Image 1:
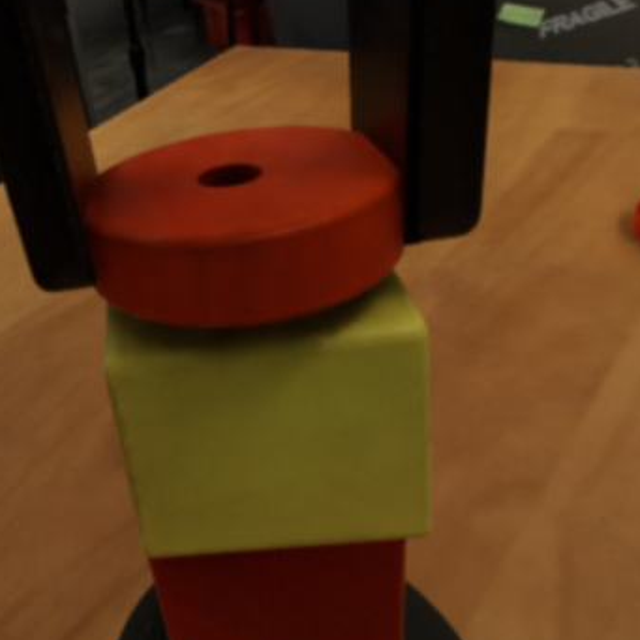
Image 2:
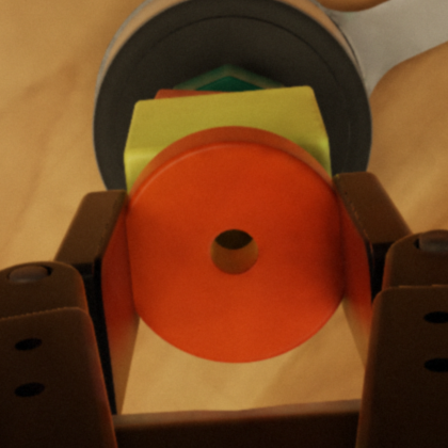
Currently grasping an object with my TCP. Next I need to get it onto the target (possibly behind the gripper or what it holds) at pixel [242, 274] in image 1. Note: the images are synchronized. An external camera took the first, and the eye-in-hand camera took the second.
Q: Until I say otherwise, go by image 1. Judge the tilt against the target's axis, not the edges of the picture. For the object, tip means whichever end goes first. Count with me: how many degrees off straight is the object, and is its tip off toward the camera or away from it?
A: 8 degrees, toward the camera.
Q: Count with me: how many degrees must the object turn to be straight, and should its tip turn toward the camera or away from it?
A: 8 degrees, away from the camera.
